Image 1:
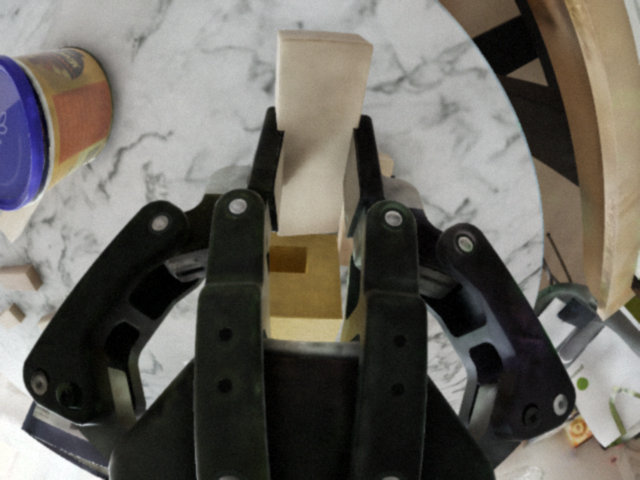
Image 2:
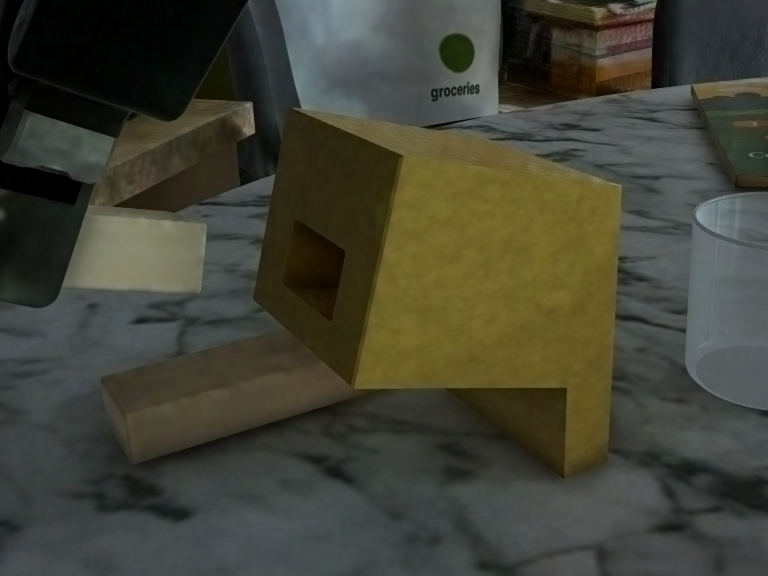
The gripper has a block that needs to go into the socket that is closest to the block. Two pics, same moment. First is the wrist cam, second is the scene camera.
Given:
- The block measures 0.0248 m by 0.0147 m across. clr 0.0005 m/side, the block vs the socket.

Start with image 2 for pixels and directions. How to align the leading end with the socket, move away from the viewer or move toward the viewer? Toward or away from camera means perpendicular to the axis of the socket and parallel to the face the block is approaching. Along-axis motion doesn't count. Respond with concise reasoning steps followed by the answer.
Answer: Image 2: leading end at [185, 251], socket at [312, 268]
Image 1: leading end at [305, 222], socket at [281, 258]
Let g be the gap along the axis, d the offset away from image 2's camera, and s the offset downward in image 2
s ≈ -1.9 mm
In image 2 it looks 27.4 mm out along the axis: 0.89 g + 0.45 d = 27.4
In image 1 it looks 10.5 mm across the axis (right is positive): 0.98 d - 0.2 s = 10.5
Solving: g = 25.6 mm, d = 10.3 mm
Answer: toward

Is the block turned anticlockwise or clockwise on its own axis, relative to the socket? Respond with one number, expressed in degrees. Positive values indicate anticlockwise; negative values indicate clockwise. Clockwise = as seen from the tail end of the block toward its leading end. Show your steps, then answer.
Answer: Across its leading end, its midline runs from [182, 284] to [188, 217]
Matched to the socket, that would run from [180, 283] to [190, 218]
So it's rolled about 9° anticlockwise
Answer: 9

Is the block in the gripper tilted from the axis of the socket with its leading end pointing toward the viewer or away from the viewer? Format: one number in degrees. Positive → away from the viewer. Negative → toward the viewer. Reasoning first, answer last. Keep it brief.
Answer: Leading end at [185, 251]
20 mm back along its center line: [91, 245]
If it were straight, that would be at [91, 244]
The difference has a component of 0.2 px away from the viewer
At about 1.29 px/mm, that's 0.2 / 1.29 = 0.2 mm
Its tail end leans asin(0.2 / 20) = 1° that way, so its leading end points toward the viewer
Answer: -1

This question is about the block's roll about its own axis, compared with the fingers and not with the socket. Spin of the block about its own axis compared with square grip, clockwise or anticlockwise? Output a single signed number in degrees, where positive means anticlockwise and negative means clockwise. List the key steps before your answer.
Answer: Across its leading end, its midline runs from [182, 284] to [188, 217]
Square in the fingers, that would run from [180, 283] to [190, 218]
So it's rolled about 10° anticlockwise
Answer: 10

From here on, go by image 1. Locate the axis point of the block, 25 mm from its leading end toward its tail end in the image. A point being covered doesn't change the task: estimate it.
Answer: [309, 174]

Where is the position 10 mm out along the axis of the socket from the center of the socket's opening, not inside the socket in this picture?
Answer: [280, 245]

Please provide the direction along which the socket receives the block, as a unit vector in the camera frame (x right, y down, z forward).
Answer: [-0.09, 0.64, 0.77]

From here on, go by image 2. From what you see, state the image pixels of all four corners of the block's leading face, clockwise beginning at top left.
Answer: [170, 211], [208, 223], [201, 294], [164, 275]

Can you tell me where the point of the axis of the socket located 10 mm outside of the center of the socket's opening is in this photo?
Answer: [270, 265]

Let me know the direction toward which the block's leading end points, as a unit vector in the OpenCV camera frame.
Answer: [0.86, 0.04, 0.51]

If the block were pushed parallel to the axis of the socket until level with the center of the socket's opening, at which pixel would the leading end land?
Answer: [292, 258]

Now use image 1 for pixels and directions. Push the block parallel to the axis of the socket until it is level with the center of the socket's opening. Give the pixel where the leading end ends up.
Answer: [302, 258]

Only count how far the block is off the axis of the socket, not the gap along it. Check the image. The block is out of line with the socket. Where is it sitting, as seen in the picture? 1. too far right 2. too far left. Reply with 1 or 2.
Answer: 1

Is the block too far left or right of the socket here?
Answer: right
